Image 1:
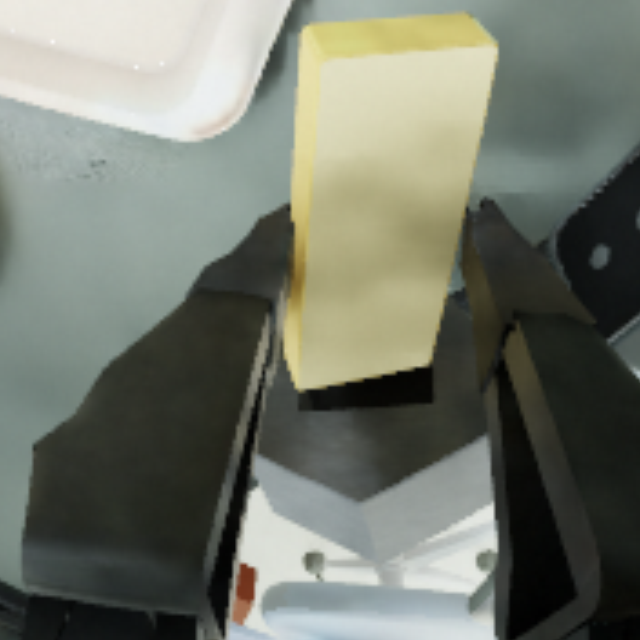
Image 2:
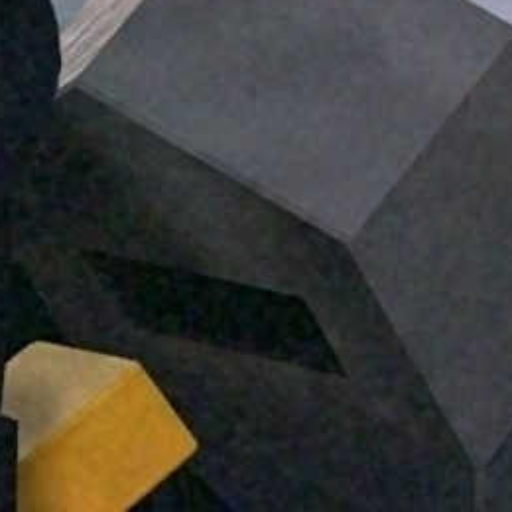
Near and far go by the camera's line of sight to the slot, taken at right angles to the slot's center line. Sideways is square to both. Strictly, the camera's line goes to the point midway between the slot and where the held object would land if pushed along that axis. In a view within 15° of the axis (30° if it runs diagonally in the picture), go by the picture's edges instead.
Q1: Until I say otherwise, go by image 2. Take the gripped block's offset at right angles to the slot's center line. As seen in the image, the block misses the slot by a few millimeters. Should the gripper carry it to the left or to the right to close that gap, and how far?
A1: To the right, 2.2 mm
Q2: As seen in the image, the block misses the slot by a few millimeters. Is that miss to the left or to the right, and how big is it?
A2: To the left, 2.2 mm
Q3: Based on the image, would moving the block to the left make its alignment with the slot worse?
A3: Yes
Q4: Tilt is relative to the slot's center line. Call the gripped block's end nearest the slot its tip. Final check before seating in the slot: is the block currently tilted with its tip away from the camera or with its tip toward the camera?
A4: It is tilted with its tip 10.2° toward the camera.
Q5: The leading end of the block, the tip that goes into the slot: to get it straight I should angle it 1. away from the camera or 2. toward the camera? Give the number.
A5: 1
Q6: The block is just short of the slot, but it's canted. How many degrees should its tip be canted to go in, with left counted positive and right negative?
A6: +10.4°
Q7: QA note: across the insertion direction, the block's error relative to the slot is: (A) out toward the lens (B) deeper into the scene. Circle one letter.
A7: A
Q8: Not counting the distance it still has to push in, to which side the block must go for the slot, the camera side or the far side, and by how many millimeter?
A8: To the far side, 1.4 mm.
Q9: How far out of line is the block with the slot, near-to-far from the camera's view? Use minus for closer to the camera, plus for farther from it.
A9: -1.4 mm
